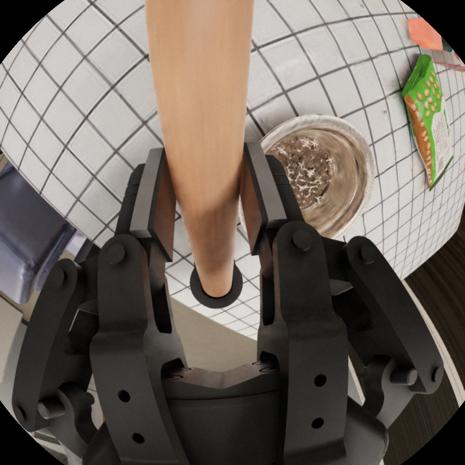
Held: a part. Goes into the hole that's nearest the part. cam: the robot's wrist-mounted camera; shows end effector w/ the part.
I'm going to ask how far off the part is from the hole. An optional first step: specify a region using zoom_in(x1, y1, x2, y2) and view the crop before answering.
zoom_in(170, 220, 270, 320)
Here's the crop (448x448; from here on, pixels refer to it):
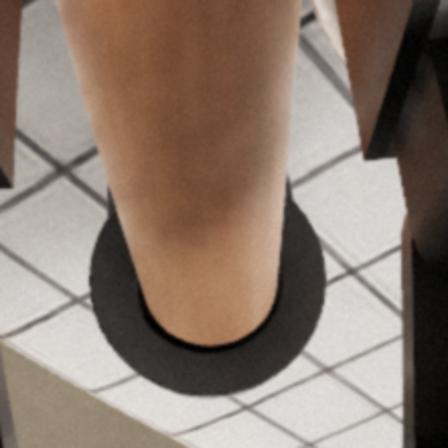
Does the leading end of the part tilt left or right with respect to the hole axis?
Right
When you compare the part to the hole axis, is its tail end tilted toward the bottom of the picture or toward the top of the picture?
Up
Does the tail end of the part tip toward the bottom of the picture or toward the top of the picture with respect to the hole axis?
Up
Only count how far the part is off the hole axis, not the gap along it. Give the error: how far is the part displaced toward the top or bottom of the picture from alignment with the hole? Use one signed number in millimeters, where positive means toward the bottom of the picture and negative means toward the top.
+2.1 mm
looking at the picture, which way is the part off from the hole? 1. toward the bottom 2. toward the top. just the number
1
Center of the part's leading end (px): (210, 285)
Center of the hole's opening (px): (207, 277)
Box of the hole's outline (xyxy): [131, 204, 283, 352]
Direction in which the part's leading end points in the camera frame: [-0.03, 0.56, 0.83]
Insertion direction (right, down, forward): [-0.07, 0.39, 0.92]
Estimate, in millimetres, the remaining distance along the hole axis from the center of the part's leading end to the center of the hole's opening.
Unclear when looking along the axis: roughly 0 to 7 mm. A side view would settle it.
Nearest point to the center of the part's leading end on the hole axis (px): (207, 274)
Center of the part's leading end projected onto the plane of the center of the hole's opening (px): (210, 287)
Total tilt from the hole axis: 11.2°
